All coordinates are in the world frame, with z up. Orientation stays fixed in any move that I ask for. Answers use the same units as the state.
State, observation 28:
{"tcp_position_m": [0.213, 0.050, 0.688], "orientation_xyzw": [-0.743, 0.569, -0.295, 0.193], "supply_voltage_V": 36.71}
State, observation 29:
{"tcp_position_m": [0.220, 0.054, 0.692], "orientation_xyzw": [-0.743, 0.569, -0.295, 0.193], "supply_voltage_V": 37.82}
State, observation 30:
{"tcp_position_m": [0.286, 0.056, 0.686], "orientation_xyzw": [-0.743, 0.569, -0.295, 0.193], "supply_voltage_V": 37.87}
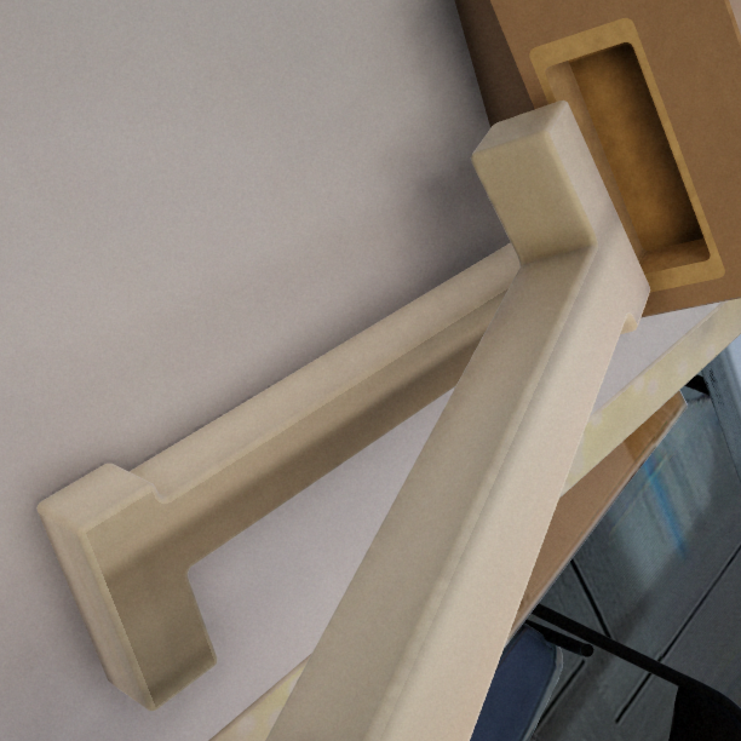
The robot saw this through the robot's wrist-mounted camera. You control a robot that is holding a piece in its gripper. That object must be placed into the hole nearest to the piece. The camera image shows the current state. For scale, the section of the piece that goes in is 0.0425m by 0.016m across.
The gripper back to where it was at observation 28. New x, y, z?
[0.213, 0.050, 0.688]

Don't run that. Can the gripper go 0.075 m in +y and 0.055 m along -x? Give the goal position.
[0.231, 0.131, 0.686]
